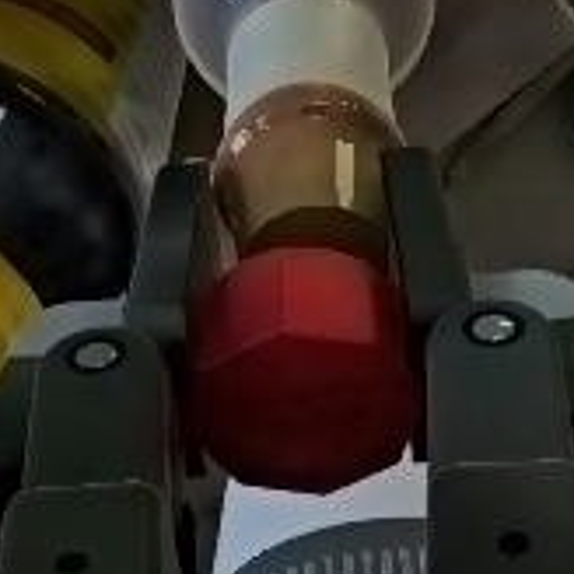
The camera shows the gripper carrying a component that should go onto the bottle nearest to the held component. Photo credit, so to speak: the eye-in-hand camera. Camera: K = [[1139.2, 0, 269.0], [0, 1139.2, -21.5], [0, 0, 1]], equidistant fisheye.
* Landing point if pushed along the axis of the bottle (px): (301,288)
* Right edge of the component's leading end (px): (408,326)
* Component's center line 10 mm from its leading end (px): (303,391)
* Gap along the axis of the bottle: 8.1 mm
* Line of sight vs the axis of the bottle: 36°
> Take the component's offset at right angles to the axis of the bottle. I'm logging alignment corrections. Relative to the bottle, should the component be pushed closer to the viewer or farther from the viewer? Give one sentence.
It should be pushed closer to the viewer.
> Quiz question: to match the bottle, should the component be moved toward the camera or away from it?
Toward it
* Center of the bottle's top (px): (317,270)
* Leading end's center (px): (302,331)
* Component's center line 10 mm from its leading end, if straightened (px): (303,390)
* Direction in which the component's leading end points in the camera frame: [0.01, -0.37, 0.93]
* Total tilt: 1°
